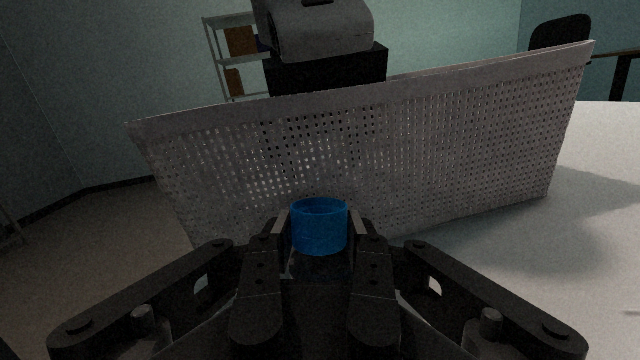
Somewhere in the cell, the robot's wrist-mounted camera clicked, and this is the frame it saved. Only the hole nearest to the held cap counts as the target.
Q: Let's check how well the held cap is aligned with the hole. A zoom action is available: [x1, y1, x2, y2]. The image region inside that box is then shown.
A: [240, 190, 390, 340]
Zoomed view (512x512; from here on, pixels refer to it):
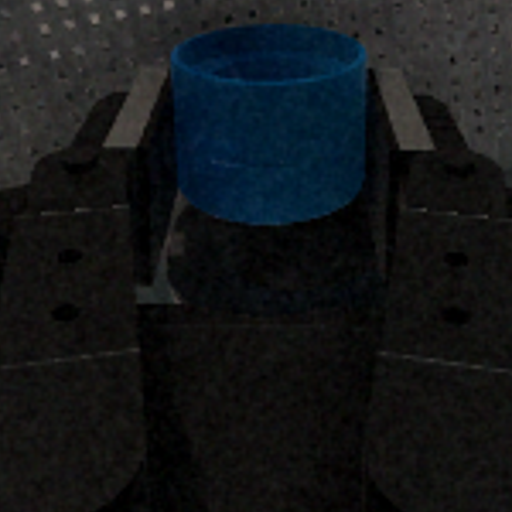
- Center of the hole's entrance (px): (312, 223)
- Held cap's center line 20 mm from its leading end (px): (270, 74)
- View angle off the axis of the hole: 52°
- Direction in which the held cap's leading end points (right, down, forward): [0.02, 0.98, 0.20]
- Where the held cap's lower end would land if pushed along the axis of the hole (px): (284, 242)
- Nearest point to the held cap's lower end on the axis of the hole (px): (301, 164)
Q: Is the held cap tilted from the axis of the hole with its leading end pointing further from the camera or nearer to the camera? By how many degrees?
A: Nearer, 9°
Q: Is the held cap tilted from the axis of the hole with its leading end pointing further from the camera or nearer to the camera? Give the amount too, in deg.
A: Nearer, 9°
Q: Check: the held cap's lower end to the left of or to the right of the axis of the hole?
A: Left
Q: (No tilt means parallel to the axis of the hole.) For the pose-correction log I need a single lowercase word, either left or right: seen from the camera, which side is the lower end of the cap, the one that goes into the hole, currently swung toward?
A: left
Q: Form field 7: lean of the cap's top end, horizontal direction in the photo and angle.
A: Right, 9°
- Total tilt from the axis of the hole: 13°
